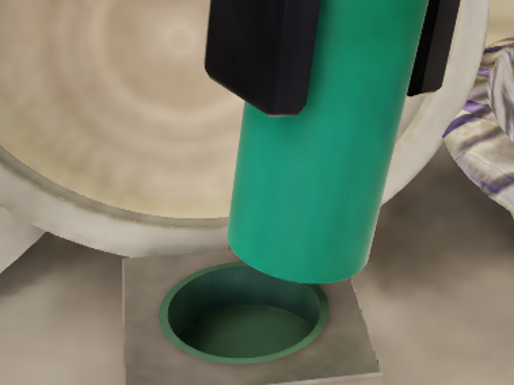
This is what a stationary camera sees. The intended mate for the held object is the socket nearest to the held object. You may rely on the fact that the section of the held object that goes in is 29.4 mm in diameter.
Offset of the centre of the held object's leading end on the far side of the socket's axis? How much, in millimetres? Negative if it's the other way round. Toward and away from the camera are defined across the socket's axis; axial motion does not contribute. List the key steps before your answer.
Bottom at (298, 244), socket at (244, 309)
Gap along the axis ≈ 11.8 mm
Pushed straight in, it lands at (298, 291)
Its miss has a component of 16.5 px to the far side
Scale that way ≈ 2.85 px/mm
Offset = 16.5 / 2.85 = 5.8 mm
Final answer: 5.8

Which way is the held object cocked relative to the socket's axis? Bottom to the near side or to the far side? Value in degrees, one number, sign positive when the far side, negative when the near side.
-2

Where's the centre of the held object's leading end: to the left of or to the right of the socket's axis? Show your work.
Bottom at (298, 244), socket at (244, 309)
Gap along the axis ≈ 11.8 mm
Pushed straight in, it lands at (298, 291)
Its miss has a component of 54.5 px right
Scale that way ≈ 4.79 px/mm
Offset = 54.5 / 4.79 = 11.4 mm
Final answer: right

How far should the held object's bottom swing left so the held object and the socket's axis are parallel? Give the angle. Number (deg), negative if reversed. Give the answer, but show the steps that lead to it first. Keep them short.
Bottom at (298, 244)
30 mm back along its center line: (323, 110)
If it were straight, that would be at (296, 110)
The difference has a component of 27.5 px right
At about 5.34 px/mm, that's 27.5 / 5.34 = 5.1 mm
Its back end leans asin(5.1 / 30) = 10° that way, so its bottom points left
Final answer: -10

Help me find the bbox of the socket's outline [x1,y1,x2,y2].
[167, 266, 320, 357]

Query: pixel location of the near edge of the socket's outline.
(244, 358)

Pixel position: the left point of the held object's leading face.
(226, 235)

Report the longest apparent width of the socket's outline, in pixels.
153 px

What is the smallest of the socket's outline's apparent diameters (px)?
92 px

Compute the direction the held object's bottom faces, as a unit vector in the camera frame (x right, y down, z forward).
[-0.22, 0.80, 0.55]

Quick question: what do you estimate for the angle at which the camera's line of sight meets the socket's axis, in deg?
53°
